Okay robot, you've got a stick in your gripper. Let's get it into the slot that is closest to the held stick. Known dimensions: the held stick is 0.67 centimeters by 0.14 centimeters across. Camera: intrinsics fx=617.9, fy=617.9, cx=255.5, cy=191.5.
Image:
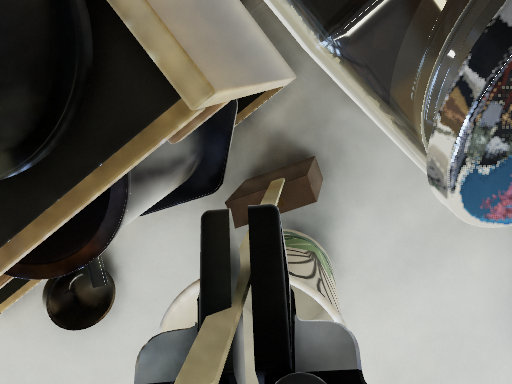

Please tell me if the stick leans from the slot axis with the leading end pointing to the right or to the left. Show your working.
Leading end at (278, 180)
50 mm back along its center line: (271, 198)
If it were straight, that would be at (262, 204)
The difference has a component of 8.2 px to the right
At about 2.49 px/mm, that's 8.2 / 2.49 = 3.3 mm
Its back end leans asin(3.3 / 50) = 4° that way, so its leading end points to the left
Answer: Left
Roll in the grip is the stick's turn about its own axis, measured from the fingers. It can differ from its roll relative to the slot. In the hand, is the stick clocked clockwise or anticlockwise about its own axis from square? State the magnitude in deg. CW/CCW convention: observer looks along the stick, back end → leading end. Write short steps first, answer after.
Across its leading end, its midline runs from (271, 182) to (284, 178)
Square in the fingers, that would run from (271, 181) to (284, 180)
So it's rolled about 13° anticlockwise
Answer: Anticlockwise, 13 degrees
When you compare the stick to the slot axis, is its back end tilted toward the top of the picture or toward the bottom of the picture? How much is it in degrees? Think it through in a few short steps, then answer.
Leading end at (278, 180)
50 mm back along its center line: (271, 198)
If it were straight, that would be at (262, 204)
The difference has a component of 6.5 px toward the top of the picture
At about 2.45 px/mm, that's 6.5 / 2.45 = 2.7 mm
Its back end leans asin(2.7 / 50) = 3° that way, so its leading end points toward the bottom of the picture
Answer: Up, 3 degrees
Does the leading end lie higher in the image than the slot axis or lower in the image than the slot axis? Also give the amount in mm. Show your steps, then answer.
Leading end at (278, 180), slot at (274, 204)
Gap along the axis ≈ 3.1 mm
Pushed straight in, it lands at (278, 179)
Its miss has a component of 25.5 px toward the top of the picture
Scale that way ≈ 2.02 px/mm
Offset = 25.5 / 2.02 = 12.6 mm
Answer: Higher, 12.6 mm
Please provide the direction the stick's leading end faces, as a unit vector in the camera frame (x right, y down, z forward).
[0.09, -0.16, 0.98]
